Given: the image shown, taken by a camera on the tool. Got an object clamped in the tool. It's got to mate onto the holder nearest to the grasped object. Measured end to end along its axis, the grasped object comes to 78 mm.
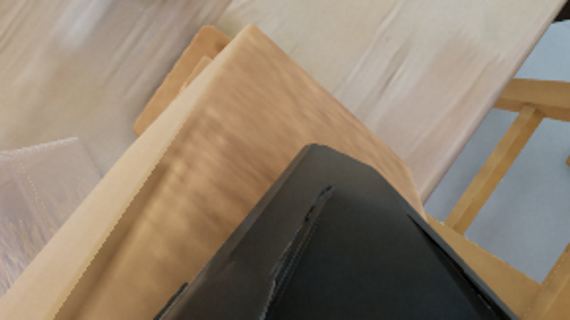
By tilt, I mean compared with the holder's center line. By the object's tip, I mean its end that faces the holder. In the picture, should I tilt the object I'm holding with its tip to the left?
Yes
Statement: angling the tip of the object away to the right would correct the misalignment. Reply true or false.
false
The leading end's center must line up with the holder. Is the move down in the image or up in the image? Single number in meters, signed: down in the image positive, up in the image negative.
-0.0031
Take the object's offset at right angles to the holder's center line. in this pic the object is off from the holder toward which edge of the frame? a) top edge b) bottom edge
b
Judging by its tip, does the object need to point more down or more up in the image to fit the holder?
down
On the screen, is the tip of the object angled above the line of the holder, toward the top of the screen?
Yes
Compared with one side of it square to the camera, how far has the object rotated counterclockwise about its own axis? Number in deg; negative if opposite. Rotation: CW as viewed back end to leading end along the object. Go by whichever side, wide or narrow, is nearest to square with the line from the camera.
-29
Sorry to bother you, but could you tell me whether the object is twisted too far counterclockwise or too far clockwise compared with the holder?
Clockwise
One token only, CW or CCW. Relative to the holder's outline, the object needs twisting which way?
CCW
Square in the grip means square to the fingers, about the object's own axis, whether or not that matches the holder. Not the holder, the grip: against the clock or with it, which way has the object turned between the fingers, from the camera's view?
with
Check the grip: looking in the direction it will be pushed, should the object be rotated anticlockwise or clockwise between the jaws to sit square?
It should be rotated anticlockwise between the jaws.
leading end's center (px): (257, 158)
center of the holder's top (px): (216, 125)
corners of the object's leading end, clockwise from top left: (250, 19), (411, 167), (264, 280), (125, 151)
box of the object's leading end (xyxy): [125, 19, 411, 280]
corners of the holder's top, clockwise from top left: (204, 52), (289, 112), (229, 200), (144, 138)
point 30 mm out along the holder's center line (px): (211, 136)
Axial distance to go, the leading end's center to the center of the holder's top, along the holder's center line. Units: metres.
Can't tell exactly from nearly end-on: roughly 0.0390 to 0.0550 m. A look from the side would help.
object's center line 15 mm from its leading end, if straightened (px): (261, 172)
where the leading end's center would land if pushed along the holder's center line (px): (251, 136)
